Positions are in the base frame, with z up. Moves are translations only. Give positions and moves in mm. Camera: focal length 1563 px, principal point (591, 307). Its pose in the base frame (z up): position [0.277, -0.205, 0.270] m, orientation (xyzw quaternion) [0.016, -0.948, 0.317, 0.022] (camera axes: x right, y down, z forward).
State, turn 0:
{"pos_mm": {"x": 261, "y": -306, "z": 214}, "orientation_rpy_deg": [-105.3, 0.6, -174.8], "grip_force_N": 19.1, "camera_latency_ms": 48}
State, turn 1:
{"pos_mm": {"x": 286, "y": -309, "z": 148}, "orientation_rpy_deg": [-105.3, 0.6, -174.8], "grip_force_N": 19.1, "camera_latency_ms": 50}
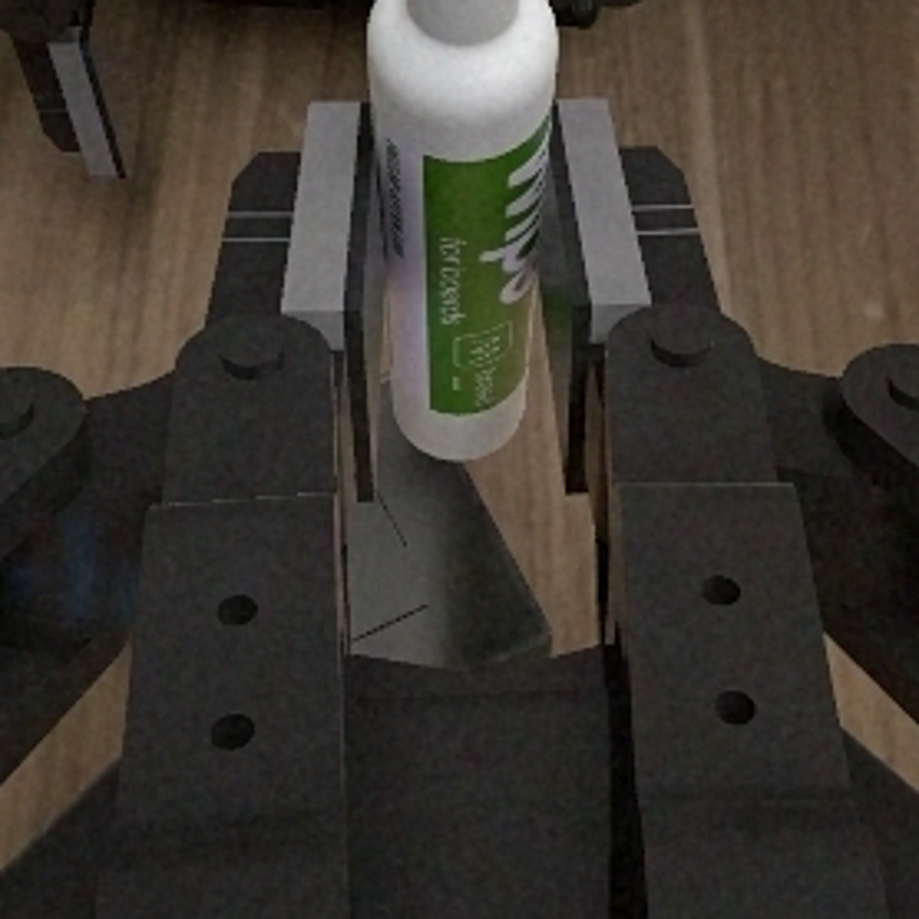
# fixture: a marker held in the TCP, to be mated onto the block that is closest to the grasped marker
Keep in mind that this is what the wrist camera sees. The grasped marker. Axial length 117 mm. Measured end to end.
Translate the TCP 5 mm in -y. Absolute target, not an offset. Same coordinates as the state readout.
{"x": 286, "y": -314, "z": 148}
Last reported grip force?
19.1 N
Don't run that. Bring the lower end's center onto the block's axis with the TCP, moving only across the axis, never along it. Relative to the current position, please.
{"x": 21, "y": 10, "z": 0}
